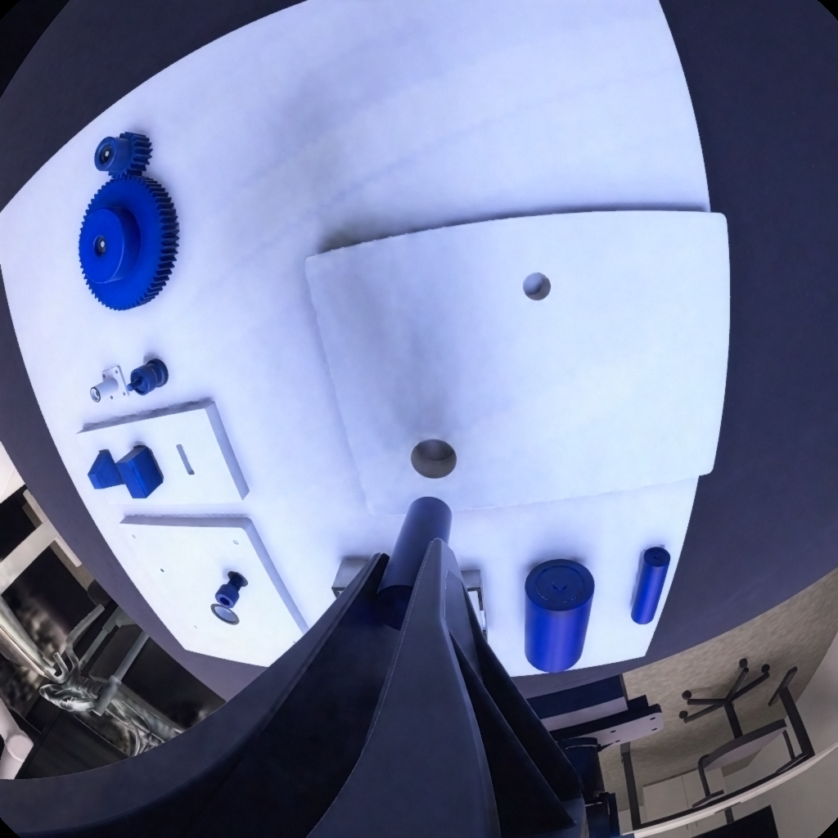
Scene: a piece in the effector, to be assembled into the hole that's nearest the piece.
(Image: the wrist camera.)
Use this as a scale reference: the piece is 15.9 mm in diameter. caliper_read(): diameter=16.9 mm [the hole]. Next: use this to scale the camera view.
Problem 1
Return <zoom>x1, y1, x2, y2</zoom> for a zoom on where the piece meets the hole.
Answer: <zoom>270, 400, 590, 720</zoom>
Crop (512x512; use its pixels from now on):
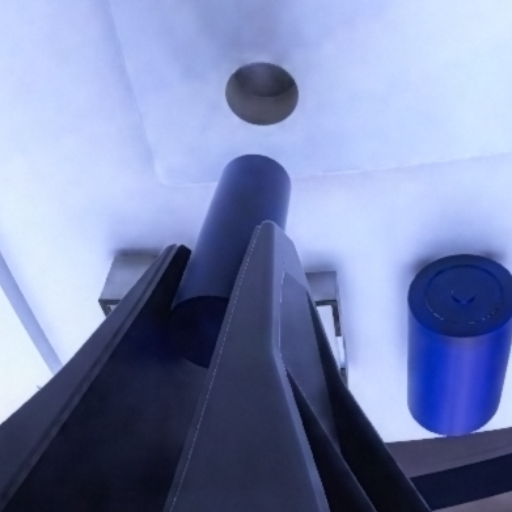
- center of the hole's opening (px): [261, 94]
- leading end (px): [255, 185]
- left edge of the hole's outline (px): [225, 89]
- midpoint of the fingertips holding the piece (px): [225, 243]
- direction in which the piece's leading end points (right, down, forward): [0.14, -0.25, 0.96]
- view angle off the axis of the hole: 31°
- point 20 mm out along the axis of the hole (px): [254, 143]
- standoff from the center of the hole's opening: 20 mm
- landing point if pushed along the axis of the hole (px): [262, 136]
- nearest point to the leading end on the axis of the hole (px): [254, 142]

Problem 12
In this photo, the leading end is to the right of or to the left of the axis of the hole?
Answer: right

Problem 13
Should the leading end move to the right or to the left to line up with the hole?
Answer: left

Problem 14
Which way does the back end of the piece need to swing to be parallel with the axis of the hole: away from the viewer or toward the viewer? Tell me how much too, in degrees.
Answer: 9° away

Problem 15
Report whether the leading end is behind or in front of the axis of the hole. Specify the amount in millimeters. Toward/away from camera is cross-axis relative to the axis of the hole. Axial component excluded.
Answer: 12 mm behind
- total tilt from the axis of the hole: 10°
